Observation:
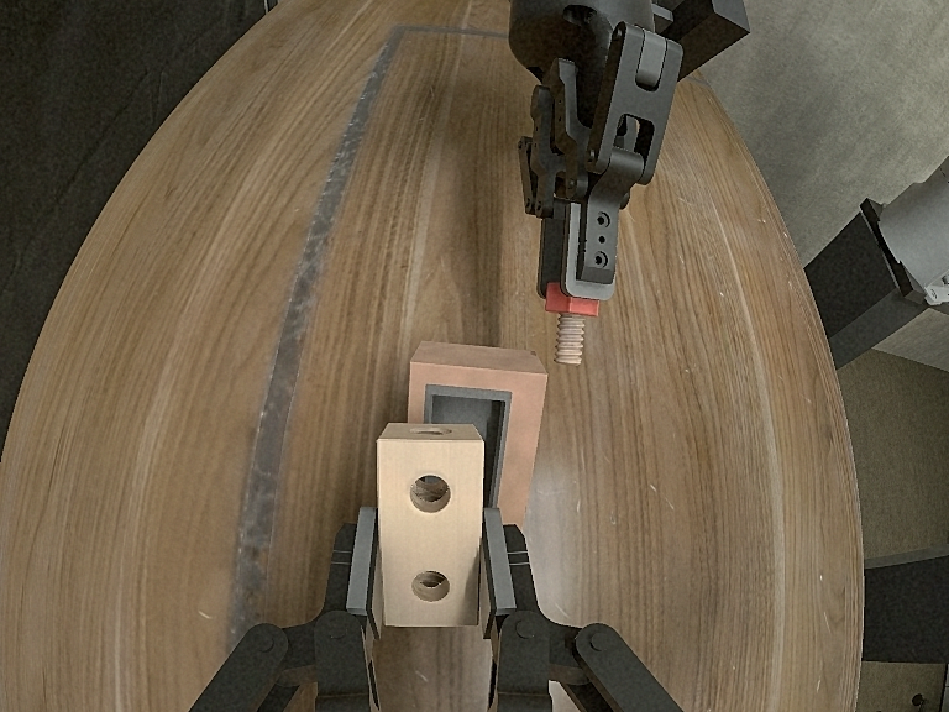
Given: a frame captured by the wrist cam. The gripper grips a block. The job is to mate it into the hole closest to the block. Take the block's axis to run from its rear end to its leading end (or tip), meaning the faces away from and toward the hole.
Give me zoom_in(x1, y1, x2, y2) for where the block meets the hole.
zoom_in(280, 320, 620, 660)
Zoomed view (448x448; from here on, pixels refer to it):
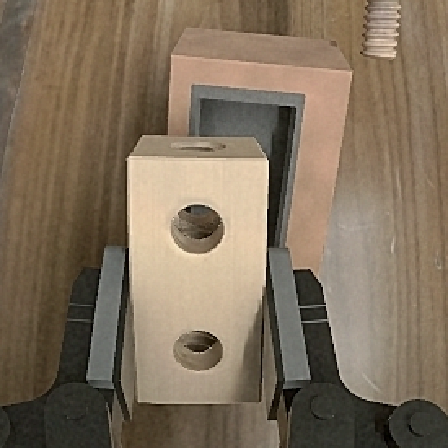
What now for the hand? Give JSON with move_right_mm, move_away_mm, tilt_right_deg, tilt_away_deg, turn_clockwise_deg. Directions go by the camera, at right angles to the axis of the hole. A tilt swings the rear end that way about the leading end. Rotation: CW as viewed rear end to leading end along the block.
{"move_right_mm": 10.2, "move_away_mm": 0.8, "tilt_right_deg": -4, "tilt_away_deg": 14, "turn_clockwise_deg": 3}
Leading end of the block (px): (197, 248)
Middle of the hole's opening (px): (238, 192)
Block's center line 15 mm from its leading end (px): (197, 269)
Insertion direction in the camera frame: [0.00, -0.24, 0.97]
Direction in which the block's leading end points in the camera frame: [-0.10, 0.00, 1.00]
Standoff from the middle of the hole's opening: 36.5 mm
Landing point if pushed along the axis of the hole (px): (207, 186)
